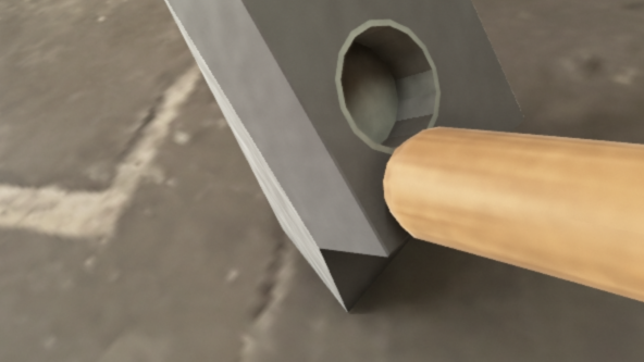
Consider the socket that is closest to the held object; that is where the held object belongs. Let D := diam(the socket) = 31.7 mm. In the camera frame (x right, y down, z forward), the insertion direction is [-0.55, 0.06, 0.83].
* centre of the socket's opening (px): [391, 86]
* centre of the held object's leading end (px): [414, 181]
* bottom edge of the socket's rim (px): [401, 147]
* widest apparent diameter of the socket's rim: 124 px
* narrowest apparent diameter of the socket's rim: 92 px
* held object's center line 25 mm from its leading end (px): [497, 193]
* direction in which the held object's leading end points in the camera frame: [-0.59, -0.08, 0.80]
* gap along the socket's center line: 4.3 mm
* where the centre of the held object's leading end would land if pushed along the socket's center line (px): [403, 181]
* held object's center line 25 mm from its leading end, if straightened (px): [494, 177]
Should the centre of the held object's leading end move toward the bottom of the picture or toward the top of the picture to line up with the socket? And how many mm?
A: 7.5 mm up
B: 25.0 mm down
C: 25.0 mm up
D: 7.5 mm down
C
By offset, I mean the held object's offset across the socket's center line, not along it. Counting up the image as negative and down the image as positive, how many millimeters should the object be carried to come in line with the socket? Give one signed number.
-25.0 mm
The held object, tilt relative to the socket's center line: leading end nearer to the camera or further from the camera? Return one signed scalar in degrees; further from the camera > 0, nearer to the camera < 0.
-1
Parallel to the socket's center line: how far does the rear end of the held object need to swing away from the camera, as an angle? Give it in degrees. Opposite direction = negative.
-1
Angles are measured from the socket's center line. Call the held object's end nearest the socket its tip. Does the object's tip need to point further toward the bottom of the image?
Yes
